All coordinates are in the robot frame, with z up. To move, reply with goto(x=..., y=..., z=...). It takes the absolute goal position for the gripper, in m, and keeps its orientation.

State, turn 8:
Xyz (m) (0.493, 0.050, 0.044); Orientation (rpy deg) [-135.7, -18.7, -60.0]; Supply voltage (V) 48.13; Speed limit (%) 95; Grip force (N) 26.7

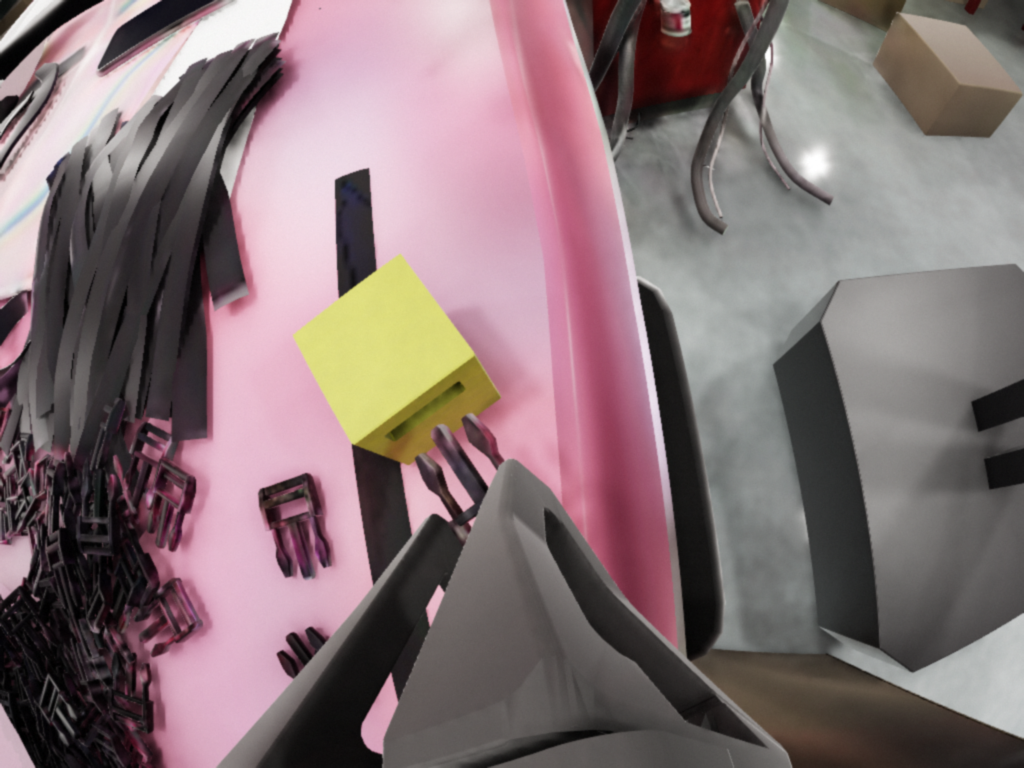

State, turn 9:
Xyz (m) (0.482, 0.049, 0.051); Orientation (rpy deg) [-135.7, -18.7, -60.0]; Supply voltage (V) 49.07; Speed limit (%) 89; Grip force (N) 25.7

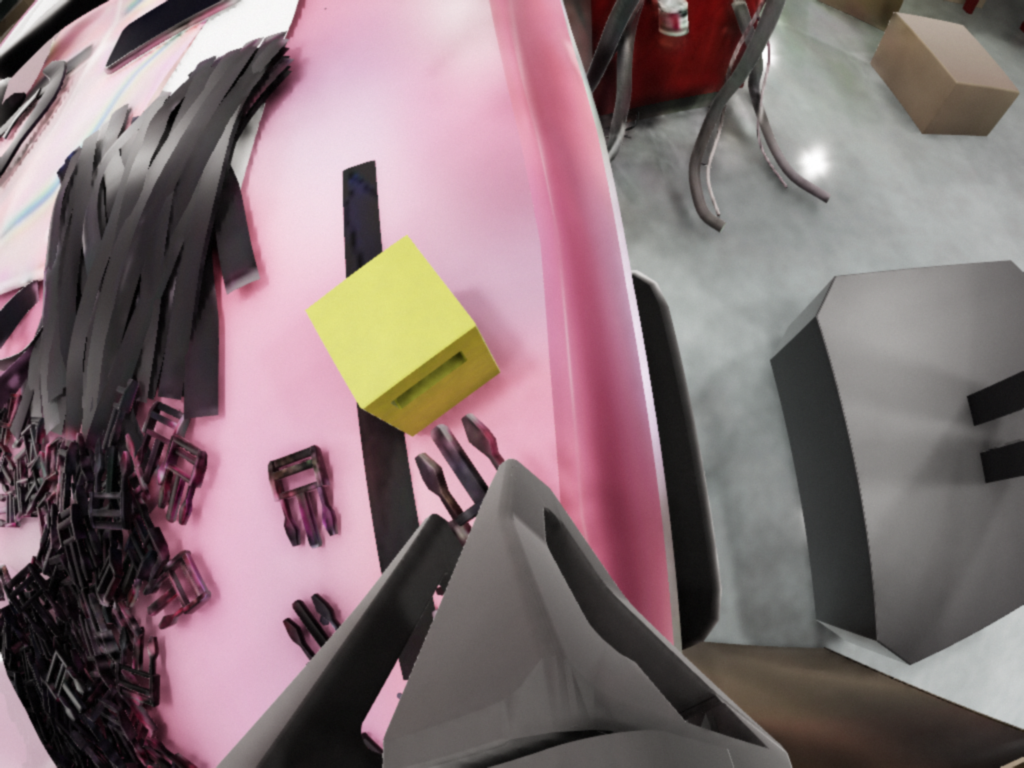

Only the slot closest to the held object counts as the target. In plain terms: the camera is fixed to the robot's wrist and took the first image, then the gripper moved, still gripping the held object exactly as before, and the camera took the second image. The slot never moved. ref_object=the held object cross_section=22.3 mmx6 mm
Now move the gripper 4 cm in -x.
goto(x=0.442, y=0.049, z=0.051)

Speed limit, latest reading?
89%
